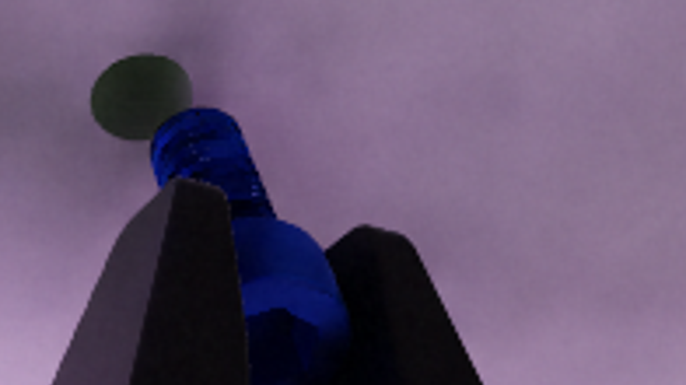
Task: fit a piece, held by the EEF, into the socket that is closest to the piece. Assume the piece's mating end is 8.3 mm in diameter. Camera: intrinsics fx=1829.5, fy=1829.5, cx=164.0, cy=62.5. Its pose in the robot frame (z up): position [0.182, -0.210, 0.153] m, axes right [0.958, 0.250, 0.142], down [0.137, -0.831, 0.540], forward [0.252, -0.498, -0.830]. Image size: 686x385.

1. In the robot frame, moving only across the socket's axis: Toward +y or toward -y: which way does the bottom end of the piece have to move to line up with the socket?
+y

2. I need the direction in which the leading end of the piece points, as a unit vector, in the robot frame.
[-0.01, -0.05, -1.00]

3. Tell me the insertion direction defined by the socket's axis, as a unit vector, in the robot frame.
[0.00, 0.00, -1.00]

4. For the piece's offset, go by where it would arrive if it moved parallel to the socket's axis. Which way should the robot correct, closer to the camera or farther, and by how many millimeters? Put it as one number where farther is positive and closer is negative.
-2 mm

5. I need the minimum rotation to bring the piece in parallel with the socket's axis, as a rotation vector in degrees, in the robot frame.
[3, -1, 0]

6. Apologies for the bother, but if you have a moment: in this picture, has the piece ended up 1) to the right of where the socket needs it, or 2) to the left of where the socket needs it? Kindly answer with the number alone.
1

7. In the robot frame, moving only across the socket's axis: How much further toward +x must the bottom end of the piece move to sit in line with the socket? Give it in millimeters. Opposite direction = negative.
-4

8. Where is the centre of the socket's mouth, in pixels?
(142, 98)

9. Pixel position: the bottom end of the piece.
(195, 144)

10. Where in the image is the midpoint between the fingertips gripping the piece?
(242, 227)

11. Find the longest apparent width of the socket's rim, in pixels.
102

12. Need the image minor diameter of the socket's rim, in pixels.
84

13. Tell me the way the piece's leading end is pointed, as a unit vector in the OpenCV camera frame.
[-0.16, -0.50, 0.85]

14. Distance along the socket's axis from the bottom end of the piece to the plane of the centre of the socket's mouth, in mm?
5 mm

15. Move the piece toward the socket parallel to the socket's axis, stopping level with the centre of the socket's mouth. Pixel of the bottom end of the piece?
(186, 111)

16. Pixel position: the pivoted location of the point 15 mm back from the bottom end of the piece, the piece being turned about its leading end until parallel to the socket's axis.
(224, 252)

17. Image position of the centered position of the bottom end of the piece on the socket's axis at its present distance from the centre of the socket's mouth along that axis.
(150, 131)

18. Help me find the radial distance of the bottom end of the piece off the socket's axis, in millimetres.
4
